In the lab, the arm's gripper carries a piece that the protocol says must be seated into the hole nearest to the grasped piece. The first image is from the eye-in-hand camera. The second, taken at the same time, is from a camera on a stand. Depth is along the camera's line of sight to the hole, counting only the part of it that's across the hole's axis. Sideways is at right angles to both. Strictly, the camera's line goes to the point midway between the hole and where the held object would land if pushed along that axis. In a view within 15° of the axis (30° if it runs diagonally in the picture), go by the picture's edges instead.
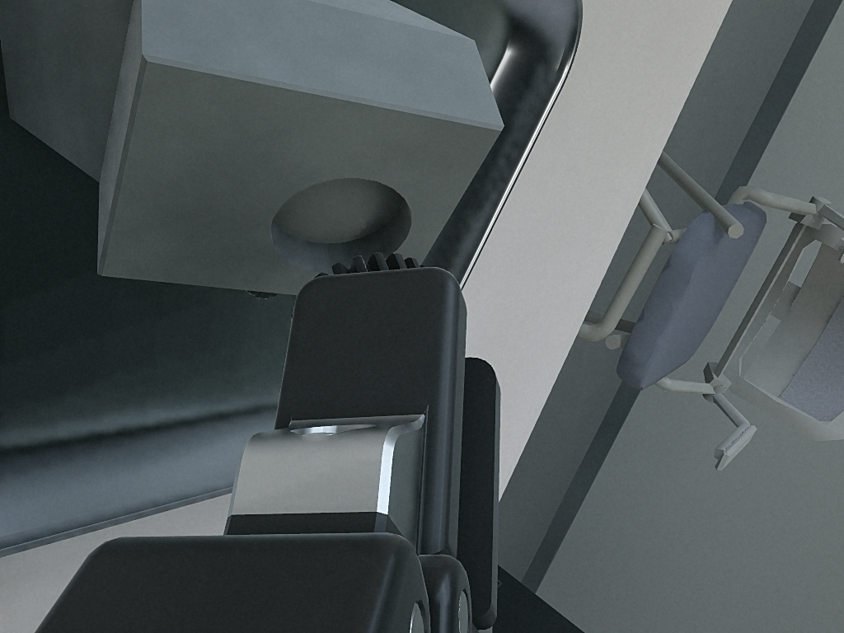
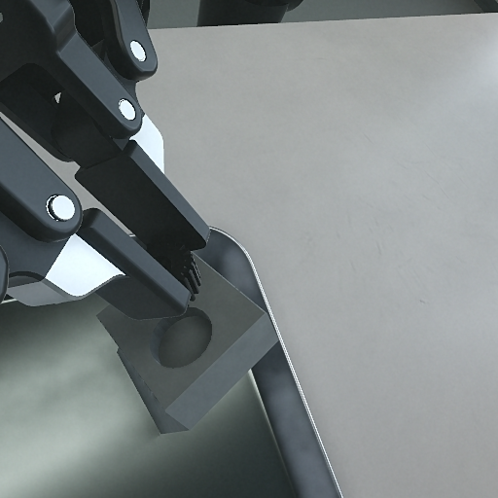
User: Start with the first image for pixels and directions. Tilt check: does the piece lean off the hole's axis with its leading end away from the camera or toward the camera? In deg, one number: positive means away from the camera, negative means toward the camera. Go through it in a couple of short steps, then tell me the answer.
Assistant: Leading end at [362, 302]
10 mm back along its center line: [382, 355]
If it were straight, that would be at [373, 358]
The difference has a component of 1.2 px toward the camera
At about 3.84 px/mm, that's 1.2 / 3.84 = 0.3 mm
Its back end leans asin(0.3 / 10) = 2° that way, so its leading end points away from the camera
So: 2

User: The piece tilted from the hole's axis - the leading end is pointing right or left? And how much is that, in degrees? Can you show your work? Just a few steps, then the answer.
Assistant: Leading end at [362, 302]
10 mm back along its center line: [382, 355]
If it were straight, that would be at [373, 358]
The difference has a component of 9.2 px right
At about 7.1 px/mm, that's 9.2 / 7.1 = 1.3 mm
Its back end leans asin(1.3 / 10) = 7° that way, so its leading end points left
So: left, 7°

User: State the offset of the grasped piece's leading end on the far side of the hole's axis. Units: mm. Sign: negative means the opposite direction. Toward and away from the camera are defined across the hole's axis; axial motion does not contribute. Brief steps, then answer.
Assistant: The first image: leading end at [362, 302], hole at [341, 228]
The second image: leading end at [168, 287], hole at [180, 335]
Let g be the gap along the axis, d the offset away from the first image's camera, and s the offset to the right in the first image
s ≈ 1.1 mm
In the first image it looks 11.1 mm out along the axis: 0.75 g + 0.66 d = 11.1
In the second image it looks 6.9 mm across the axis (right is positive): -0.89 d + 0.46 s = 6.9
Solving: g = 21.1 mm, d = -7.2 mm
So: -7.2
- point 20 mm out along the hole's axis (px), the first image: [359, 325]
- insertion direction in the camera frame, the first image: [-0.18, -0.80, 0.57]
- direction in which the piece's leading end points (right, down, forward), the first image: [-0.31, -0.75, 0.58]
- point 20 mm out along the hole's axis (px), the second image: [156, 307]
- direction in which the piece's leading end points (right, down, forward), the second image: [0.12, 0.62, 0.77]
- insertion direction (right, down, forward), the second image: [0.25, 0.62, 0.74]
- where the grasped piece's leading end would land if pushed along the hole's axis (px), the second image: [192, 319]
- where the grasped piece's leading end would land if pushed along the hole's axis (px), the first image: [343, 198]

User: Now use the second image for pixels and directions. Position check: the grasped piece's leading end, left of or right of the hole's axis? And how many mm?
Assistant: right, 6.8 mm

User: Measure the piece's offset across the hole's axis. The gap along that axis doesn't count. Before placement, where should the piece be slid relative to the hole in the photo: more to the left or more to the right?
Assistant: It should be slid more to the left.

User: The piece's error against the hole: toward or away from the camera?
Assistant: Away

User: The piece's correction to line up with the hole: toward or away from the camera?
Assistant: Toward
